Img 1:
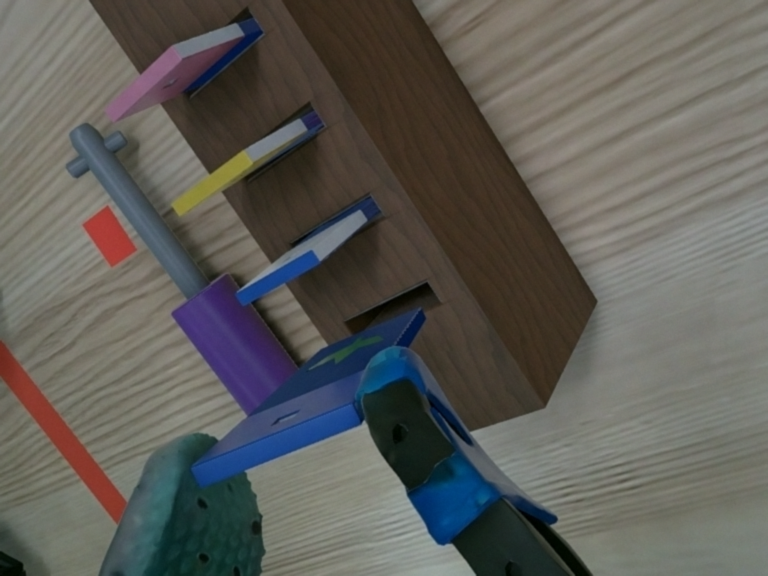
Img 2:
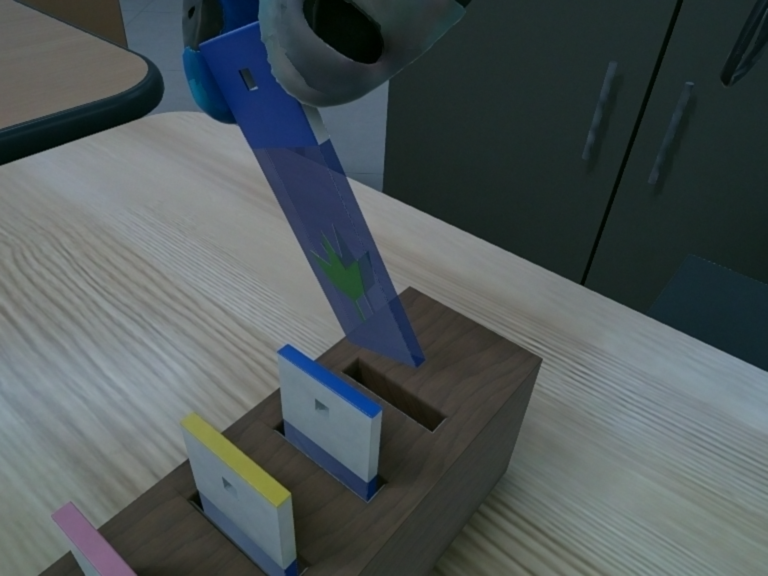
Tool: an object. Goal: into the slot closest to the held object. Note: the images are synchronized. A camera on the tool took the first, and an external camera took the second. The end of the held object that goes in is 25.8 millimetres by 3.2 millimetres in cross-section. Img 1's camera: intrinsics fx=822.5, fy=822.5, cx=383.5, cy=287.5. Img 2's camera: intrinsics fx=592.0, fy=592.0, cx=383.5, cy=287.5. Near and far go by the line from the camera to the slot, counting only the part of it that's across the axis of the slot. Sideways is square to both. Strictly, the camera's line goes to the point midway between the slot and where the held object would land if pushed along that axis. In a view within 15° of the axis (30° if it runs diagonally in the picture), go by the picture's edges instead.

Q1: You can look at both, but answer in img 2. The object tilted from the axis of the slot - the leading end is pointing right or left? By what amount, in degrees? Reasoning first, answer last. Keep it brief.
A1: Leading end at (385, 350)
50 mm back along its center line: (295, 161)
If it were straight, that would be at (399, 162)
The difference has a component of 107.8 px left
At about 5.17 px/mm, that's 107.8 / 5.17 = 20.9 mm
Its back end leans asin(20.9 / 50) = 25° that way, so its leading end points right
Final answer: right, 25°
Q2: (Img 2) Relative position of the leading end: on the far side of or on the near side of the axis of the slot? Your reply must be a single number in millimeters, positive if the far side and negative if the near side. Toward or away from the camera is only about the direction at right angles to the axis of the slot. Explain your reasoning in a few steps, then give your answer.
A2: Img 2: leading end at (385, 350), slot at (393, 393)
Img 1: leading end at (372, 334), slot at (388, 313)
Let g be the gap along the axis, d the offset away from img 2's camera, and s the offset to the right in img 2
s ≈ -3.0 mm
In img 2 it looks 9.7 mm out along the axis: 0.65 g + 0.76 d + 0.01 s = 9.7
In img 1 it looks 6.0 mm out along the axis: 0.64 g - 0.22 d + 0.74 s = 6.0
Solving: g = 13.3 mm, d = 1.4 mm
Final answer: 1.4
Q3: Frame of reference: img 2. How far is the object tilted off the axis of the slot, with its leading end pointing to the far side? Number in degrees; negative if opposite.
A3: -8
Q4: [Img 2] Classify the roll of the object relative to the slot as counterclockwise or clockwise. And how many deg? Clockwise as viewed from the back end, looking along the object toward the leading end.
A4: clockwise, 6°
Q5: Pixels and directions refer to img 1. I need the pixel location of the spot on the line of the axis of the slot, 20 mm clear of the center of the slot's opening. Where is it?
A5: (350, 355)
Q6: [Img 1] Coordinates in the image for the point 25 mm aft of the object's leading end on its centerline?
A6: (350, 360)
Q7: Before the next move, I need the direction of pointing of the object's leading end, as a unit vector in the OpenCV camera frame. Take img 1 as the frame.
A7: [0.17, -0.15, 0.97]
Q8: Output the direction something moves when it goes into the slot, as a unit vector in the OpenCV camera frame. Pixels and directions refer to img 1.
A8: [0.43, -0.45, 0.78]
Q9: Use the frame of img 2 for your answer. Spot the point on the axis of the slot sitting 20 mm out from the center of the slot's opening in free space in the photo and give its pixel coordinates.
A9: (399, 336)
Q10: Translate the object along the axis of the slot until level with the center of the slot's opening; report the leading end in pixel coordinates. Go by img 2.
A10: (382, 387)
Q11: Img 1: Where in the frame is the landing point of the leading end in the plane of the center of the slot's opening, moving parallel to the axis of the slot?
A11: (397, 306)
